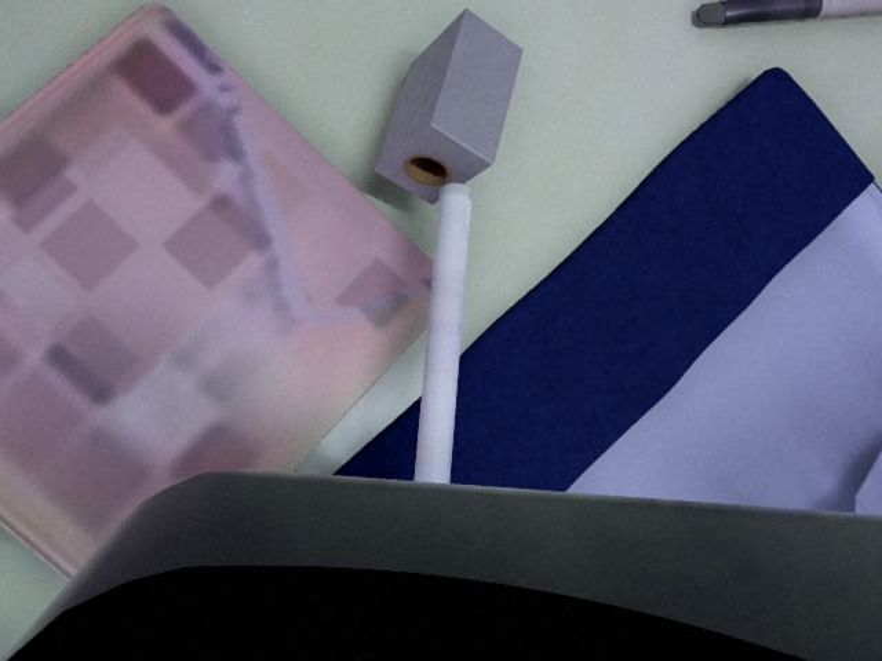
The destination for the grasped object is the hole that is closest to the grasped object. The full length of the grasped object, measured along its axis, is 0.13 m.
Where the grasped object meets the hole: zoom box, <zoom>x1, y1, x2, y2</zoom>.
<zoom>350, 100, 570, 320</zoom>
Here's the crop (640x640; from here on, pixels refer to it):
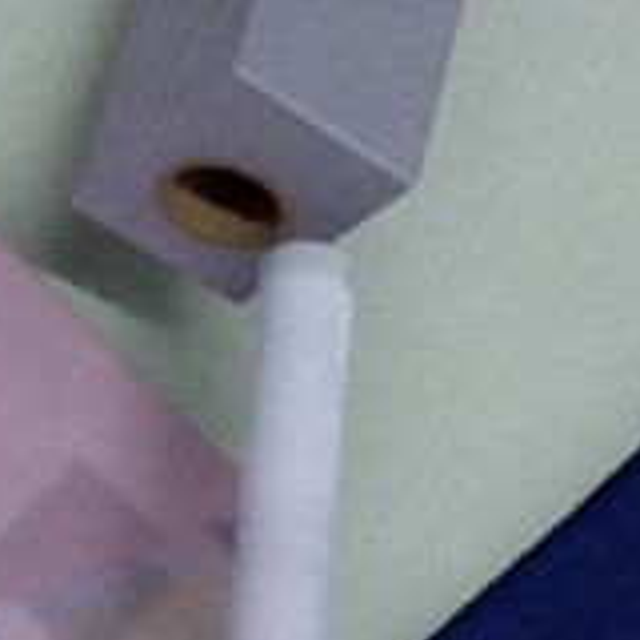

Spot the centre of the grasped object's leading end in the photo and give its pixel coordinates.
[308, 254]

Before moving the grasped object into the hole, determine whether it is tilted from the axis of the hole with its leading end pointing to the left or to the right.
left

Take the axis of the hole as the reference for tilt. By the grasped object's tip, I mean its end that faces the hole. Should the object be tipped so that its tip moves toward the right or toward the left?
Its tip should move toward the right.

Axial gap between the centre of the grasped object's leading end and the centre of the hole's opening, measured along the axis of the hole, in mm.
2.8 mm

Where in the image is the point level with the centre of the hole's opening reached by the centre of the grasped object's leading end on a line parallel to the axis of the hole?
[316, 225]

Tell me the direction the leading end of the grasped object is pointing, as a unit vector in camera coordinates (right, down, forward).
[0.08, -0.96, 0.25]

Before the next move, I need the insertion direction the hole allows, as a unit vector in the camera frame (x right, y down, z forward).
[0.23, -0.88, 0.40]

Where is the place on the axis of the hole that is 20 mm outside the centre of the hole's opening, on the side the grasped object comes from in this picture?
[159, 418]

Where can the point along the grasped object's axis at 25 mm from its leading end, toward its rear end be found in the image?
[283, 560]

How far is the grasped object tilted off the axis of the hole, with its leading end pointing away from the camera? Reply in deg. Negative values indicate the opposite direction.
-9

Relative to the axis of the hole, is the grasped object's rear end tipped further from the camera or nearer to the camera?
further

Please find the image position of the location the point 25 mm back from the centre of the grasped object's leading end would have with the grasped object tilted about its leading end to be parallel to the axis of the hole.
[232, 530]

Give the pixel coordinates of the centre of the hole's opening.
[223, 205]

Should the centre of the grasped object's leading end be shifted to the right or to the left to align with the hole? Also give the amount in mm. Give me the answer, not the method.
left, 7.5 mm

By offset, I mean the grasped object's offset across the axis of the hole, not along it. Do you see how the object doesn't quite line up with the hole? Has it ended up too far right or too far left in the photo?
It's ended up too far right.

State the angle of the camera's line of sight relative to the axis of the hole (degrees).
55°

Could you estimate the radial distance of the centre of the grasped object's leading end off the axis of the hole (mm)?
7.6 mm
